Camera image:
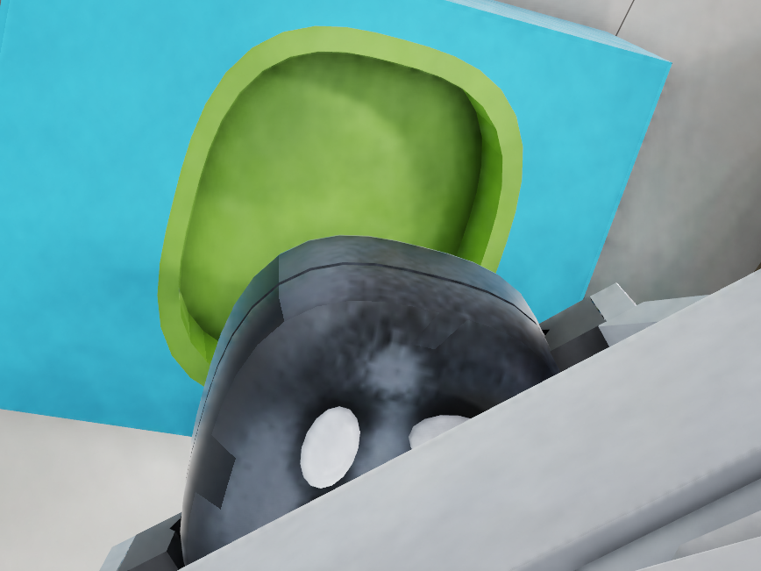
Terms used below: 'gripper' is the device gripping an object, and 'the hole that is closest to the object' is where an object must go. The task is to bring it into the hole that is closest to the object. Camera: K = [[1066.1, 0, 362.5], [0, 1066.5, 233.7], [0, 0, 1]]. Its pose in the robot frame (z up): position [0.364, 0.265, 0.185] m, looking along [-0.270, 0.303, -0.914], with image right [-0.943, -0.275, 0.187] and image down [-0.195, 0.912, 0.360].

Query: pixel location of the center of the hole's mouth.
[342, 236]

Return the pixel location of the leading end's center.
[362, 414]

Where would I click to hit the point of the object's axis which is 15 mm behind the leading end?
[369, 464]

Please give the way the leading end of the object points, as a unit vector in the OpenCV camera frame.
[-0.08, -0.37, 0.93]

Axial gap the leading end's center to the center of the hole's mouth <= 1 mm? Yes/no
No

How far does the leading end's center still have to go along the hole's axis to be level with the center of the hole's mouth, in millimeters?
29.0 mm

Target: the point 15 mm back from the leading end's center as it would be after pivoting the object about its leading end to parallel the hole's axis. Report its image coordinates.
[380, 463]

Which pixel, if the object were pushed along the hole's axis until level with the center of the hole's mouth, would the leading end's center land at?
[334, 338]

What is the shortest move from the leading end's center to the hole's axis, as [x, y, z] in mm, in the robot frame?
[4.4, -20.7, 0.0]

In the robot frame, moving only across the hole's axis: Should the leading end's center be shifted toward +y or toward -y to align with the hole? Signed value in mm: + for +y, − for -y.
-20.7

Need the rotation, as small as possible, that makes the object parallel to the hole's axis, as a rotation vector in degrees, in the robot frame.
[2, -6, 0]

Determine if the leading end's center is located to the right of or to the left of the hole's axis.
Left

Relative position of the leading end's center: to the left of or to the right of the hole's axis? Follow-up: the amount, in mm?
Left, 8.6 mm

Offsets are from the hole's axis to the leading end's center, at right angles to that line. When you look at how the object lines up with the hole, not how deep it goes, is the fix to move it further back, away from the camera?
No

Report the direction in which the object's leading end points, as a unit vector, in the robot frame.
[-0.11, -0.03, -0.99]

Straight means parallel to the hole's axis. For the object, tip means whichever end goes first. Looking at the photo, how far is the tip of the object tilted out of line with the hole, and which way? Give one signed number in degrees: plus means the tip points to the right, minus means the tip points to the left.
6.0°

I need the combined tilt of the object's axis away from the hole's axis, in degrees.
6.4°
